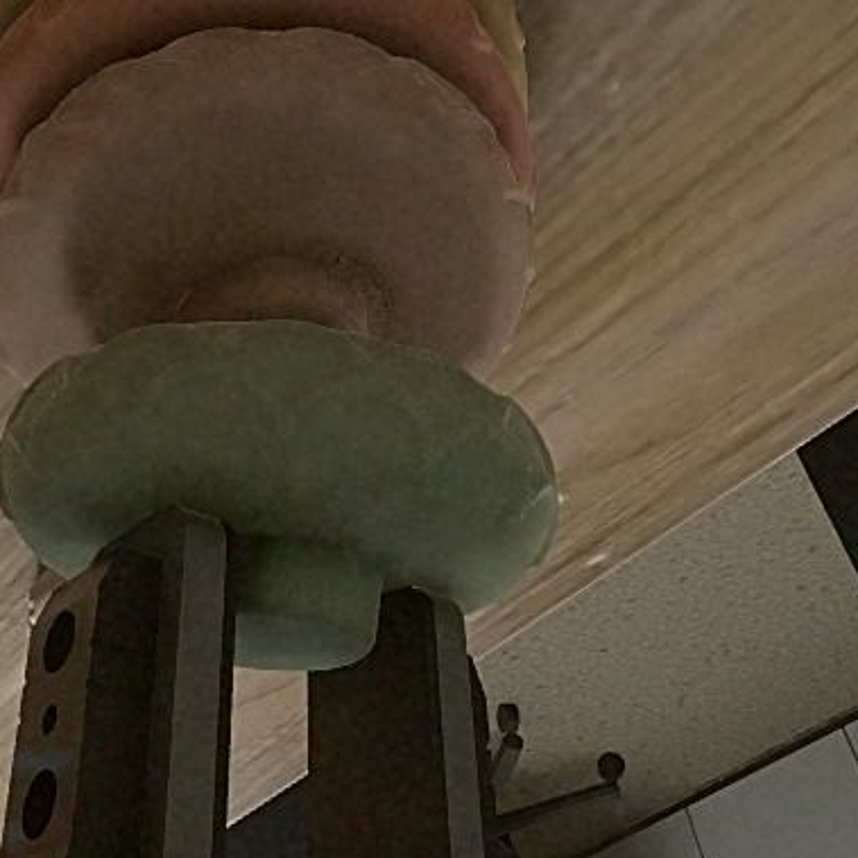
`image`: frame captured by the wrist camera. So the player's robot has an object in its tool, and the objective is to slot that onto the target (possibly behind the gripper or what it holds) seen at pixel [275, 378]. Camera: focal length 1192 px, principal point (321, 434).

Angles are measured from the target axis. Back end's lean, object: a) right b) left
b
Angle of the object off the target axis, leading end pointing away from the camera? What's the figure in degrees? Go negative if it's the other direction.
-15
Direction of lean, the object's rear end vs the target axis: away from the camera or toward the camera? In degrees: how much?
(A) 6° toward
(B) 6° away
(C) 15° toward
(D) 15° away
D
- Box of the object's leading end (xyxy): [30, 308, 536, 531]
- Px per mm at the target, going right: 7.6
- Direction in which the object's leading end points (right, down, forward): [0.07, -0.90, 0.44]
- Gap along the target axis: 1.1 cm
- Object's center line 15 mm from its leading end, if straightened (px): (296, 536)
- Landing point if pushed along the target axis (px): (275, 377)
